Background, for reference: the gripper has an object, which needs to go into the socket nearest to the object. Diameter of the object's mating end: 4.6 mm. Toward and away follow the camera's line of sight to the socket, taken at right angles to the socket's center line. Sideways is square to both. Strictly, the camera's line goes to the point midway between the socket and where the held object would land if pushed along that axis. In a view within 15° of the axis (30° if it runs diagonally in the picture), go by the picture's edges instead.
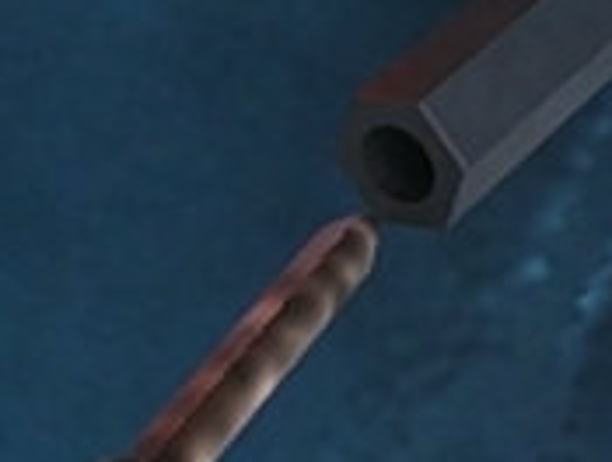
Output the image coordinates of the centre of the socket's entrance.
[397, 164]
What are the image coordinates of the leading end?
[366, 224]
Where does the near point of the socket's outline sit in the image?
[421, 143]
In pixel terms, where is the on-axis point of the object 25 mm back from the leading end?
[205, 416]
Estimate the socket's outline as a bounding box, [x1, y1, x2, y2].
[360, 124, 435, 204]
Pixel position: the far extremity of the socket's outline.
[374, 185]
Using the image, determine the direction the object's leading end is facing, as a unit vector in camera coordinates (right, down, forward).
[0.39, -0.57, 0.73]
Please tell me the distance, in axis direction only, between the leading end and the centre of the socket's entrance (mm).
10.7 mm
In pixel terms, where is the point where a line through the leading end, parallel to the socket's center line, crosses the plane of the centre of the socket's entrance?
[444, 155]
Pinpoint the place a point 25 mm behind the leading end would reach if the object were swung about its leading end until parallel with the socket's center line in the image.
[158, 408]
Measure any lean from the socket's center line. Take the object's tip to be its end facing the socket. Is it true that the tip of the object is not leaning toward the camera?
Yes
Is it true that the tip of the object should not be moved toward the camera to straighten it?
No
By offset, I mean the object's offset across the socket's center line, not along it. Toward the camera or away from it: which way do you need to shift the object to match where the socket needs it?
Away
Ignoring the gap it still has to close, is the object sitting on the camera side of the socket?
Yes
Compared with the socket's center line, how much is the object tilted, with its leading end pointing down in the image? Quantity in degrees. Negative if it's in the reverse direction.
-5
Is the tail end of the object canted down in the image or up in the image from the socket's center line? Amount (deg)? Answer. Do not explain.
Down, 5°
